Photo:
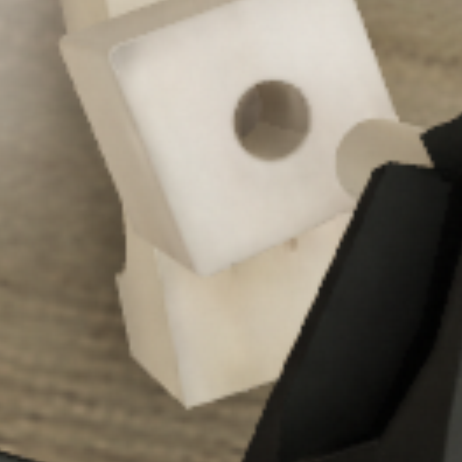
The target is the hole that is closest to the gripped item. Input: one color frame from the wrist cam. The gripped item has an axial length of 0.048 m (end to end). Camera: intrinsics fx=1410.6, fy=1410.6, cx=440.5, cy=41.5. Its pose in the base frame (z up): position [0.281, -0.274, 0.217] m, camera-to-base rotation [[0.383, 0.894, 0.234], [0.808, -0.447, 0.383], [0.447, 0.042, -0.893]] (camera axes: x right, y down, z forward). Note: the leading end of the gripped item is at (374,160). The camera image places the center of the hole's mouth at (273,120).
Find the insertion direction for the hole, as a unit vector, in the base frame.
[0.00, 0.00, -1.00]

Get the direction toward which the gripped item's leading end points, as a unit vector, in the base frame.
[0.01, 0.03, -1.00]

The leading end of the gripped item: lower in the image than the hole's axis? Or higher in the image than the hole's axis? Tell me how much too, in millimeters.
Lower, 1 mm

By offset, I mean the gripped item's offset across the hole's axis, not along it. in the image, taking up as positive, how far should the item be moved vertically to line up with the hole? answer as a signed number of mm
+1 mm

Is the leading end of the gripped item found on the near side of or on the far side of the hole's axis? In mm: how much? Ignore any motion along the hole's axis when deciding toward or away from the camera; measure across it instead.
Far side, 5 mm

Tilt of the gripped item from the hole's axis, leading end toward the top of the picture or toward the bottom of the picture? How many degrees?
Hard to tell from this view: somewhere between 24° up and 6° down. I'd look again from closer, or from another side.

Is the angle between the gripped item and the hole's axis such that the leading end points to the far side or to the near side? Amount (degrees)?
Unclear from this view: probably between 16° to the near side and 14° to the far side. A closer look or another angle would help.
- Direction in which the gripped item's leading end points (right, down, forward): [-0.42, -0.05, 0.91]
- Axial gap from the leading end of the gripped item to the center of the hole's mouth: 20 mm
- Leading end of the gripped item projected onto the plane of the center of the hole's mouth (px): (306,141)
